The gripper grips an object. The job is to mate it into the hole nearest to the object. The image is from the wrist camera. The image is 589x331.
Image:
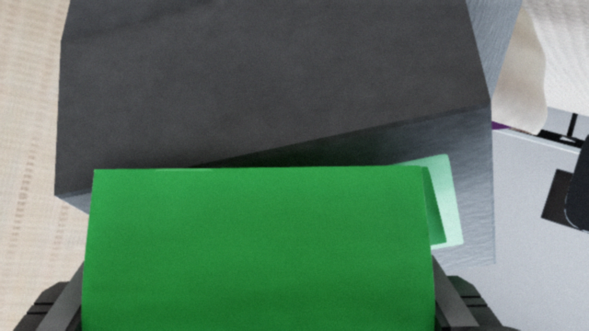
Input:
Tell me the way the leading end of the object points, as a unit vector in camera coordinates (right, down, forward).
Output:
[-0.03, -0.89, 0.45]
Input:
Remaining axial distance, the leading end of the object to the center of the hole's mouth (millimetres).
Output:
7.0 mm
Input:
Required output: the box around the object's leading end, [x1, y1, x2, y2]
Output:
[90, 165, 422, 272]
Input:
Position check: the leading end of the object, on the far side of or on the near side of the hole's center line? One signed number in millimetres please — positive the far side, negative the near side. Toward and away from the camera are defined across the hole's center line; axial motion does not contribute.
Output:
-29.1
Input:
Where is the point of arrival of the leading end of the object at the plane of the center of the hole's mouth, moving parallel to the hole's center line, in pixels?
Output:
(258, 200)
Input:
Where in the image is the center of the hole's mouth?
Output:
(321, 232)
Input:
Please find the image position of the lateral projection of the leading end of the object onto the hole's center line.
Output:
(324, 256)
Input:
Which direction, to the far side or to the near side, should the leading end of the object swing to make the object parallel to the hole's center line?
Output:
near side
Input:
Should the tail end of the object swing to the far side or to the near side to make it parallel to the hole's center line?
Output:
far side
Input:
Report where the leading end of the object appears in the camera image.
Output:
(260, 228)
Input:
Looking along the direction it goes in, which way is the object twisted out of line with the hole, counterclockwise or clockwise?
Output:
It's twisted 18° clockwise out of line.
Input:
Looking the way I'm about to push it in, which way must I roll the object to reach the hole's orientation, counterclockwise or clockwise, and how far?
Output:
Counterclockwise, 18°.
